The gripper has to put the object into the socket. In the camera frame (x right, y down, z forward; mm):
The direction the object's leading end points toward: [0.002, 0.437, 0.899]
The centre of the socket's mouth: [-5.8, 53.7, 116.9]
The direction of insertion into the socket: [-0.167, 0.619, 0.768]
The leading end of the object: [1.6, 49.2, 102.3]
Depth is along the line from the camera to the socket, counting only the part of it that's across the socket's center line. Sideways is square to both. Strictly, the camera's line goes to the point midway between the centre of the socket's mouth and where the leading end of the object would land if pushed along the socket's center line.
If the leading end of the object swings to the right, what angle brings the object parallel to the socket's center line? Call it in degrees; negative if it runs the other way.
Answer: -1
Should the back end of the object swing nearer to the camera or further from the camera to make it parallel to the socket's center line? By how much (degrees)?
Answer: 16 degrees further
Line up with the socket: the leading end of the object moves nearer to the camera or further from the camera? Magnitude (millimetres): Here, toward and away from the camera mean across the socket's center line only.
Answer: 2 mm further
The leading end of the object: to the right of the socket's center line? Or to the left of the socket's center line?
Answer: right
